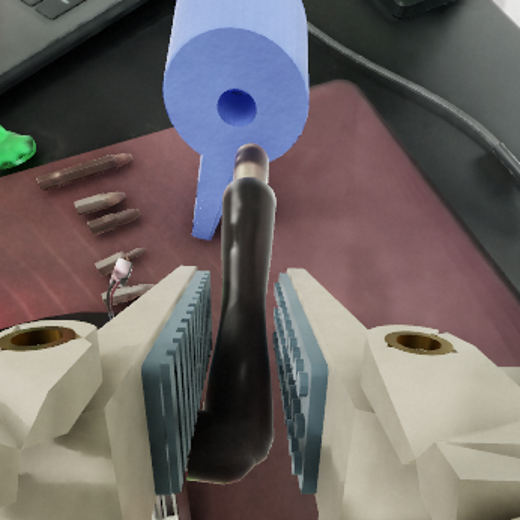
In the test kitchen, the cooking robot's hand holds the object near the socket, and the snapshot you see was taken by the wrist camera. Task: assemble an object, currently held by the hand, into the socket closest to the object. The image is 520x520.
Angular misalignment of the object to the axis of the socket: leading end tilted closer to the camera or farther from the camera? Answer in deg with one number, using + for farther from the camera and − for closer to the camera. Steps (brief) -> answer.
Leading end at [251, 156]
50 mm back along its center line: [244, 264]
If it were straight, that would be at [246, 285]
The difference has a component of 18.5 px closer to the camera
At about 2.05 px/mm, that's 18.5 / 2.05 = 9.0 mm
Its back end leans asin(9.0 / 50) = 10° that way, so its leading end points farther from the camera
Answer: 10

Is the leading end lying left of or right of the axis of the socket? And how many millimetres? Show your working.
Leading end at [251, 156], socket at [236, 108]
Gap along the axis ≈ 24.3 mm
Pushed straight in, it lands at [254, 105]
Its miss has a component of 17.0 px right
Scale that way ≈ 2.83 px/mm
Offset = 17.0 / 2.83 = 6.0 mm
Answer: right, 6.0 mm

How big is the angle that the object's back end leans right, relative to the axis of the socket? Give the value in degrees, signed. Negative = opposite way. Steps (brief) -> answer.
Leading end at [251, 156]
50 mm back along its center line: [244, 264]
If it were straight, that would be at [246, 285]
The difference has a component of 3.5 px left
At about 3.6 px/mm, that's 3.5 / 3.6 = 1.0 mm
Its back end leans asin(1.0 / 50) = 1° that way, so its leading end points right
Answer: -1

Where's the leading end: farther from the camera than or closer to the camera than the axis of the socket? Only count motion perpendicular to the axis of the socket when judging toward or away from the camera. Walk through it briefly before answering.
Leading end at [251, 156], socket at [236, 108]
Gap along the axis ≈ 24.3 mm
Pushed straight in, it lands at [254, 105]
Its miss has a component of 5.3 px closer to the camera
Scale that way ≈ 2.7 px/mm
Offset = 5.3 / 2.7 = 2.0 mm
Answer: closer

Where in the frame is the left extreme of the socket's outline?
[216, 106]
